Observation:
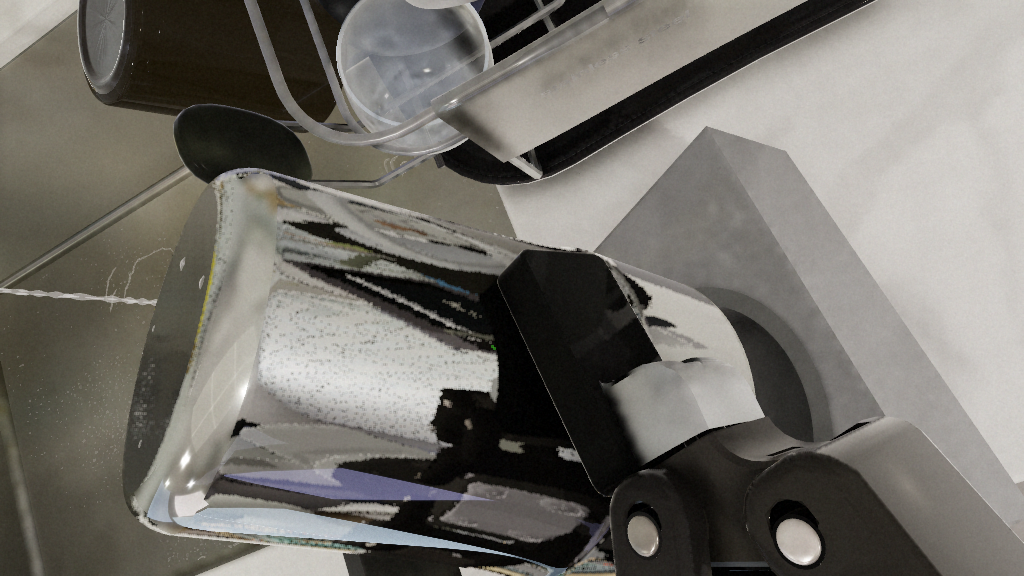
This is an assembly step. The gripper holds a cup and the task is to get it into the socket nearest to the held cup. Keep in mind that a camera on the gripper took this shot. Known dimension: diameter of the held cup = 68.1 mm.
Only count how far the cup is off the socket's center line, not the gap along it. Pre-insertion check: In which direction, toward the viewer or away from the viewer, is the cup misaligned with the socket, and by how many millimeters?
Toward the viewer, 21.1 mm
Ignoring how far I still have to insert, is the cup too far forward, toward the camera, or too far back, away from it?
It's too far forward.
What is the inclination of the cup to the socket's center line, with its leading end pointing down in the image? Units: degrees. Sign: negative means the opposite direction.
+9
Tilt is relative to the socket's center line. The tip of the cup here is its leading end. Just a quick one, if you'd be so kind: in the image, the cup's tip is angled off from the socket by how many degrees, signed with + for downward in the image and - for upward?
+9°
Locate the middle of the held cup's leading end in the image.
[629, 424]
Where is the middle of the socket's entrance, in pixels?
[700, 428]
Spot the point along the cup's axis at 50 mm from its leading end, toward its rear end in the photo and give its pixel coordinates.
[439, 386]
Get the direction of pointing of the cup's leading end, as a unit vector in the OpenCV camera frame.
[0.81, 0.25, 0.54]
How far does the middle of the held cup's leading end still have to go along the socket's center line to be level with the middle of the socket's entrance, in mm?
47.4 mm
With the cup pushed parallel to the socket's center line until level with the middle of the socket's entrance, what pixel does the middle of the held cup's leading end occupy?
[761, 419]
